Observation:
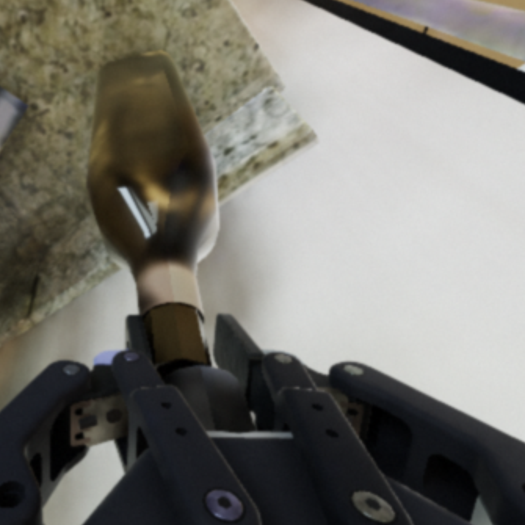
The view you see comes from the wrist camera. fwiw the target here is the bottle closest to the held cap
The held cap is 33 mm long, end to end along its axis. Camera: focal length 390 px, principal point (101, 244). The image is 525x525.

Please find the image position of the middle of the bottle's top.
(179, 378)
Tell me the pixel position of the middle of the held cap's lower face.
(195, 392)
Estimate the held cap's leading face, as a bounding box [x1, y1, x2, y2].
[151, 363, 240, 416]
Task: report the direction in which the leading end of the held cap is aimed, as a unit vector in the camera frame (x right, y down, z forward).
[0.01, -0.57, 0.82]
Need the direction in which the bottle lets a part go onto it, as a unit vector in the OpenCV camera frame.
[0.02, -0.65, 0.76]
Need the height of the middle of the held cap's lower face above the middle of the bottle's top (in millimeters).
8.1 mm
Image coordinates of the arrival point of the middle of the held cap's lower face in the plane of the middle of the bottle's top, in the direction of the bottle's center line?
(192, 371)
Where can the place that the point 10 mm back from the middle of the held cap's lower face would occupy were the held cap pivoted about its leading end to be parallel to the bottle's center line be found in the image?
(200, 420)
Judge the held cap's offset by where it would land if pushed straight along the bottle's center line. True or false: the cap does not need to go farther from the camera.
False
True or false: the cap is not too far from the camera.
True
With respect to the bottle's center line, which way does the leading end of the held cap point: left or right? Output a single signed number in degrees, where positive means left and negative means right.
2
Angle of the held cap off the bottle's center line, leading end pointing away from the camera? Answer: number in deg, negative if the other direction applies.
5
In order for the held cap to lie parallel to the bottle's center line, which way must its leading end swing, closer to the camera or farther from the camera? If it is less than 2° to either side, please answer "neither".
closer
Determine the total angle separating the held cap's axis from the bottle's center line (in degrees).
5°
